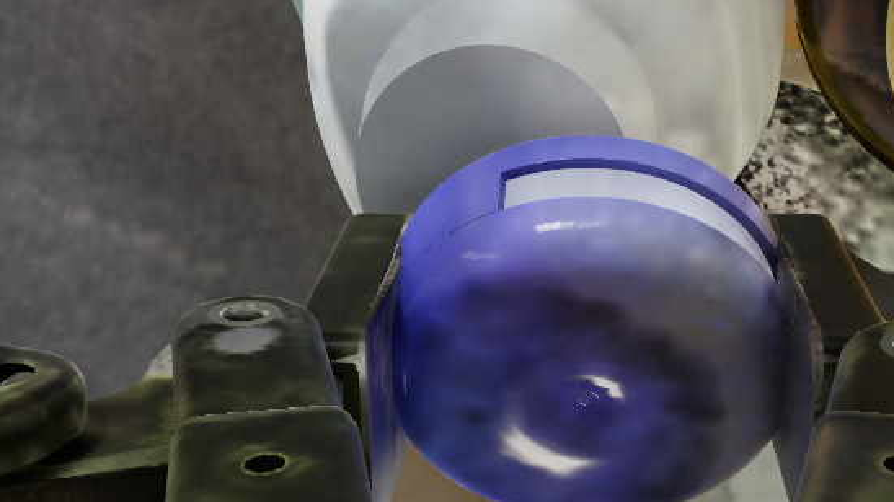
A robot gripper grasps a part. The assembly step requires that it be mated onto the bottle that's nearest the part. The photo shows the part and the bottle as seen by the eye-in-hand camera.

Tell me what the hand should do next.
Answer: Swing the part's rear end 8.1 degrees to the left and 15.5 degrees toward the viewer, pivoting on its leading end. Shift the part 13.1 mm to the left and 3.7 mm toward the viewer. Then guide it straight on.
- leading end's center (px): [589, 288]
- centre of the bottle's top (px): [491, 178]
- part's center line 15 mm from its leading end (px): [587, 397]
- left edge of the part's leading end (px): [396, 253]
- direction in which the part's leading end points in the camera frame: [0.01, -0.58, 0.81]
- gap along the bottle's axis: 11.9 mm
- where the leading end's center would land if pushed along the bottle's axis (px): [598, 240]
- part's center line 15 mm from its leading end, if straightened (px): [576, 359]
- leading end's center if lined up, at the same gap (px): [475, 222]
